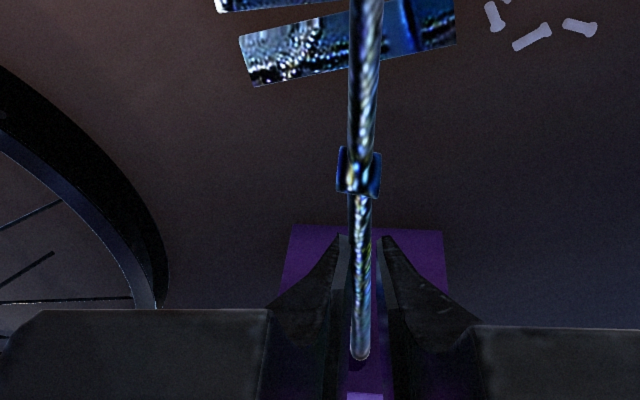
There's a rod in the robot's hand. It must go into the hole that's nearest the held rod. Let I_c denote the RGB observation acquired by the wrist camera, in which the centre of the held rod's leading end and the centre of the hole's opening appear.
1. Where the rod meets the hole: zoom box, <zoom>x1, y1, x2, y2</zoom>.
<zoom>310, 300, 410, 400</zoom>
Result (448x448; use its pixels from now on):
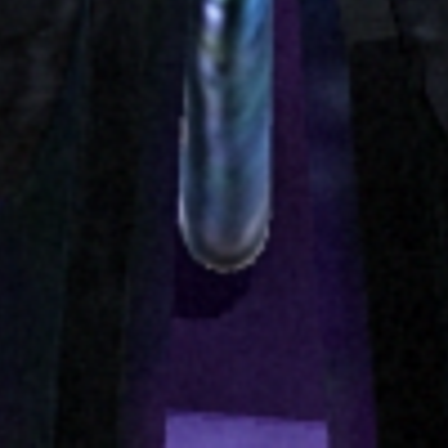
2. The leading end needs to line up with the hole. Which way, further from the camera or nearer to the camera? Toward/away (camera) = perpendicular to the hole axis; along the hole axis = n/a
nearer
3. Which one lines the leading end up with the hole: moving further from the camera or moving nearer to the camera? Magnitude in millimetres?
nearer, 1.6 mm
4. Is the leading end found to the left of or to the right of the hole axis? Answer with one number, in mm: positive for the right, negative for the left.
2.7
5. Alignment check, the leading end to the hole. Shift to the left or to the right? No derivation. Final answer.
left
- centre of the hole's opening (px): (193, 253)
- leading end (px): (224, 222)
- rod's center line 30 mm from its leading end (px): (233, 34)
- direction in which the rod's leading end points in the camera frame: [0.04, 0.71, 0.70]
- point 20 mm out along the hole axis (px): (193, 135)
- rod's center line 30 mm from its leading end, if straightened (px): (227, 31)
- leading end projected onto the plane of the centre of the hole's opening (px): (224, 238)
